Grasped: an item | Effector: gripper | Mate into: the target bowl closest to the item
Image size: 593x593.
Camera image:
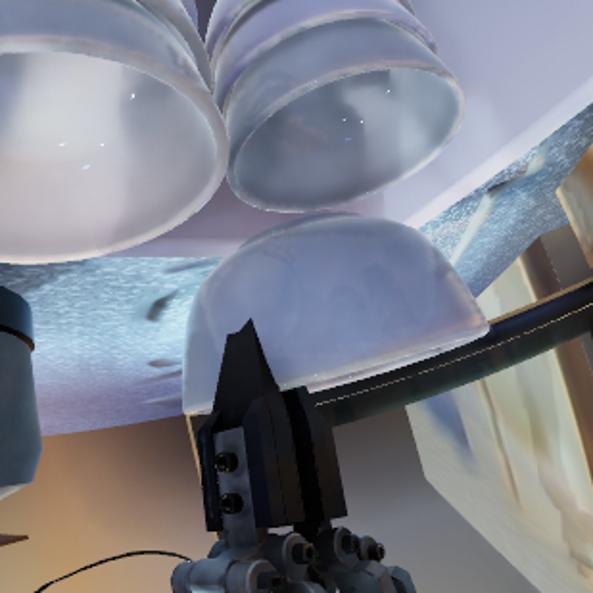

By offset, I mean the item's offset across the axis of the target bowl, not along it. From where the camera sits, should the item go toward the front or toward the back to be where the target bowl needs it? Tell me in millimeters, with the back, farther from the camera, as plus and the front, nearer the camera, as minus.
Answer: +11.8 mm

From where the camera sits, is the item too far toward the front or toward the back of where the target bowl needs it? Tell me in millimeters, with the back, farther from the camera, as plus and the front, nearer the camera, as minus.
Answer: -11.8 mm

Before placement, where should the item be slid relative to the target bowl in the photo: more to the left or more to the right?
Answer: It should be slid more to the right.
